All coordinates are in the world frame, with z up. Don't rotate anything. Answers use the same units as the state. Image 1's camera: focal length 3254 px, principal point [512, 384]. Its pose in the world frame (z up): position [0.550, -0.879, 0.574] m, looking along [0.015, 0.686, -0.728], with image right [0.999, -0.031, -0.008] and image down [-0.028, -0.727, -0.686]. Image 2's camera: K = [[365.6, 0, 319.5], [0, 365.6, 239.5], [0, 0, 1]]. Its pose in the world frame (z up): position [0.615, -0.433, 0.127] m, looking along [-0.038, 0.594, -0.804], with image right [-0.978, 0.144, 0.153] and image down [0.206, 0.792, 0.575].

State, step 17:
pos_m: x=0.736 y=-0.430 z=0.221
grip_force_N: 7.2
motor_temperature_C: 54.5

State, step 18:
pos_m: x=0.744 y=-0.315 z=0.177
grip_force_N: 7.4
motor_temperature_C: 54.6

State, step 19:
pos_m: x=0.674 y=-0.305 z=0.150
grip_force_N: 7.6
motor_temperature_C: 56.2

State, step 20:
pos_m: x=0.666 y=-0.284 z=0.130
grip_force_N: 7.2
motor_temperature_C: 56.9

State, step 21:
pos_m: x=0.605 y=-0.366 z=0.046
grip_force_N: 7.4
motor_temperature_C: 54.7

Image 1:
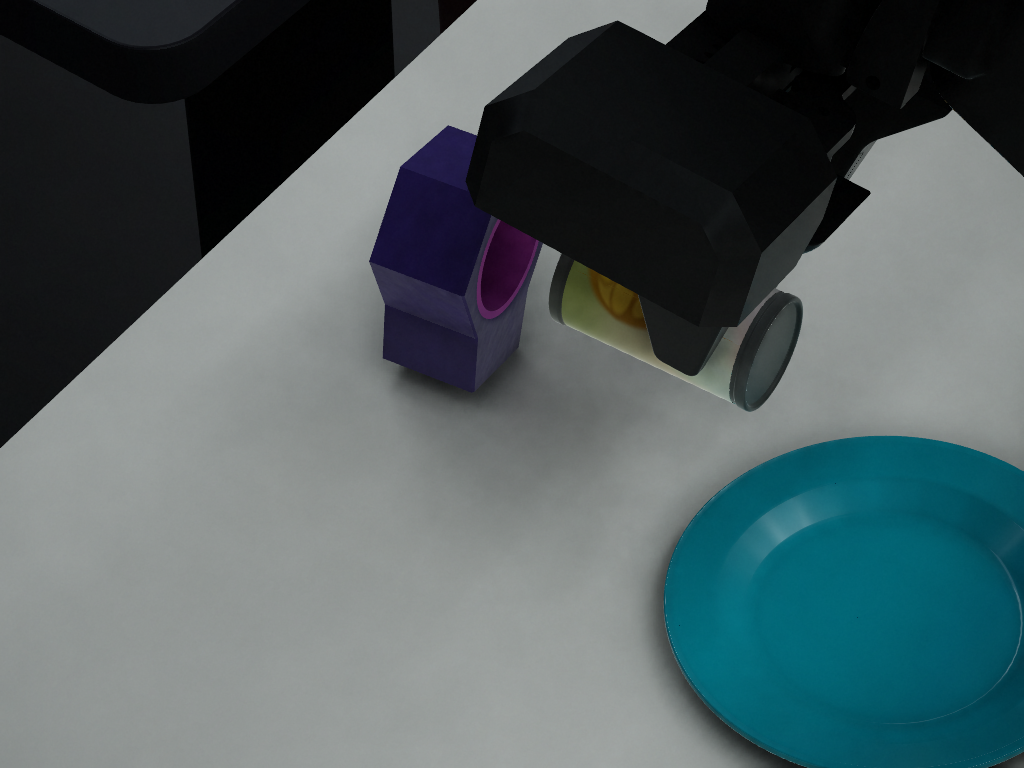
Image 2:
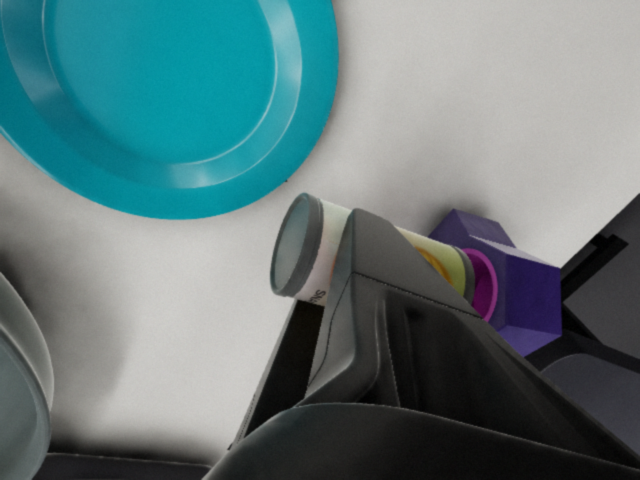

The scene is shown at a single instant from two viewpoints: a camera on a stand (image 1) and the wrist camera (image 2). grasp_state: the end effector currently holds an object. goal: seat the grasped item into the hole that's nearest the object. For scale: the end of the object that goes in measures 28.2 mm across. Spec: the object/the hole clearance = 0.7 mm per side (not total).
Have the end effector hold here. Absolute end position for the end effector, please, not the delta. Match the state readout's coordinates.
x=0.605 y=-0.366 z=0.046
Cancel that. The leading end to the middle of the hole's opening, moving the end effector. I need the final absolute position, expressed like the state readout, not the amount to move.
x=0.590 y=-0.347 z=0.032
